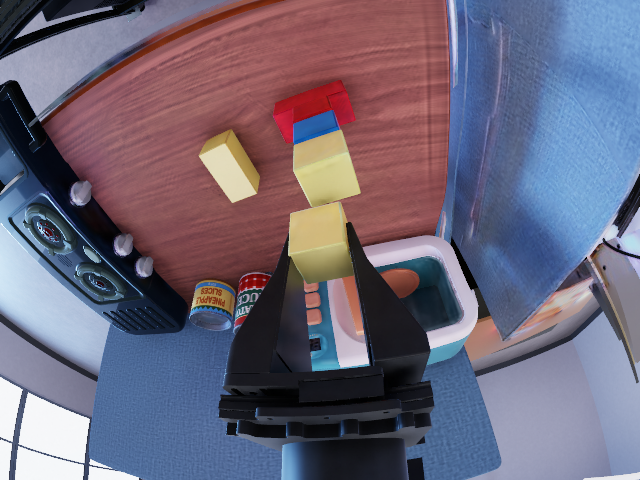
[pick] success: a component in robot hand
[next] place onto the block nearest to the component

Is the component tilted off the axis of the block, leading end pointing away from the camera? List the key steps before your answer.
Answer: Leading end at (322, 224)
20 mm back along its center line: (323, 251)
If it were straight, that would be at (325, 250)
The difference has a component of 1.0 px away from the camera
At about 1.23 px/mm, that's 1.0 / 1.23 = 0.8 mm
Its back end leans asin(0.8 / 20) = 2° that way, so its leading end points toward the camera
Final answer: No
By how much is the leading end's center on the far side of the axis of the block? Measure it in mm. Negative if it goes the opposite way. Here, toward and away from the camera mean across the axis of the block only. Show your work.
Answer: Leading end at (322, 224), block at (328, 182)
Gap along the axis ≈ 8.5 mm
Pushed straight on, it lands at (321, 214)
Its miss has a component of 31.2 px away from the camera
Scale that way ≈ 1.36 px/mm
Offset = 31.2 / 1.36 = 22.9 mm
Final answer: 22.9
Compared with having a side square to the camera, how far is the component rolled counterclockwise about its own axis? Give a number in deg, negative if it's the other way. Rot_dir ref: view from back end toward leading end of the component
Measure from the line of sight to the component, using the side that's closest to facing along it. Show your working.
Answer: Across its leading end, its midline runs from (298, 229) to (346, 218)
Square to the camera, that would run from (297, 225) to (347, 223)
So it's rolled about 14° counterclockwise
Final answer: 14
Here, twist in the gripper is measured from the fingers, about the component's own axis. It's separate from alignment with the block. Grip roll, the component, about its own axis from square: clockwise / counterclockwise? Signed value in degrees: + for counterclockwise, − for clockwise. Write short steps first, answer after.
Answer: Across its leading end, its midline runs from (298, 229) to (346, 218)
Square in the fingers, that would run from (297, 228) to (347, 220)
So it's rolled about 6° counterclockwise
Final answer: 6
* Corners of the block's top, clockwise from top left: (292, 170), (348, 151), (362, 193), (311, 209)
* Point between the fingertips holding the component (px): (323, 233)
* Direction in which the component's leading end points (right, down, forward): [-0.03, -0.76, 0.65]
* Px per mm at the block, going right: 1.8
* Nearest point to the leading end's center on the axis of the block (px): (330, 191)
